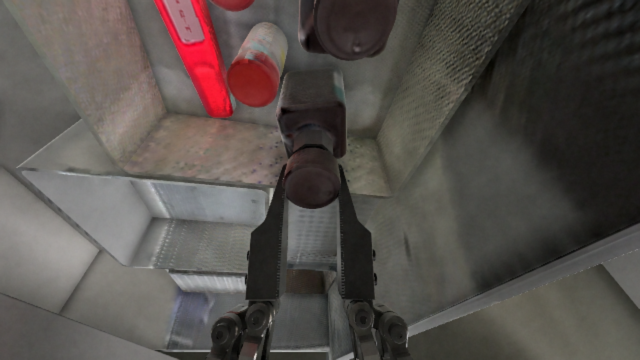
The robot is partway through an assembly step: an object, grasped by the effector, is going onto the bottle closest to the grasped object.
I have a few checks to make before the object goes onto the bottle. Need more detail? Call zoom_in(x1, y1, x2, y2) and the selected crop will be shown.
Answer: zoom_in(260, 120, 360, 220)
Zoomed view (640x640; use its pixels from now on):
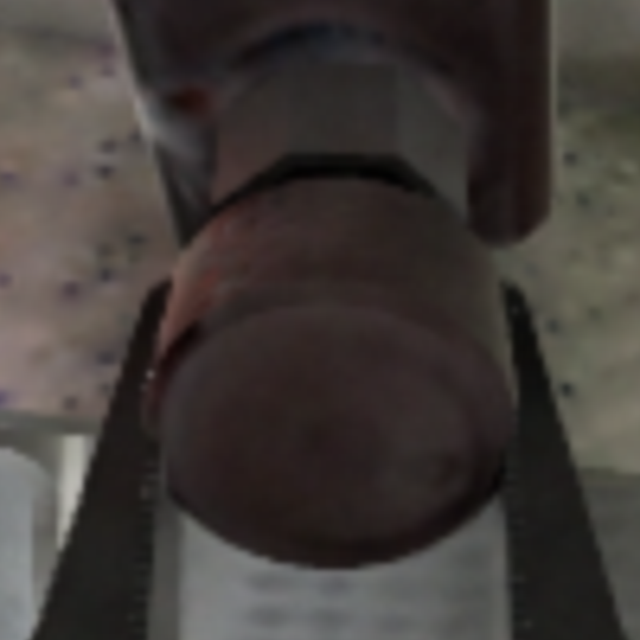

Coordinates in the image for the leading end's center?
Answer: (339, 322)

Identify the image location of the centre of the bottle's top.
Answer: (338, 251)

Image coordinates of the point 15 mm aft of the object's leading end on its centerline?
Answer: (333, 444)

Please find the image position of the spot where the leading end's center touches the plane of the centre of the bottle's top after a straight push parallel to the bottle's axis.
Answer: (340, 251)

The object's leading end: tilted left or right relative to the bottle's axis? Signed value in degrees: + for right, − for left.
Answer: +1

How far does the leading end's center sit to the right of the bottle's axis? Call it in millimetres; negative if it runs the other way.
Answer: +0.2

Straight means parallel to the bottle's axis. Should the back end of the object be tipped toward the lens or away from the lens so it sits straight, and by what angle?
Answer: Away from the lens, 10°

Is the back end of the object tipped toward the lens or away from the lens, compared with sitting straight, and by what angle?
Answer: Toward the lens, 10°

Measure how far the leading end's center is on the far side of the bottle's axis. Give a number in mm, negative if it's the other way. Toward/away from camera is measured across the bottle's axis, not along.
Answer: +0.1
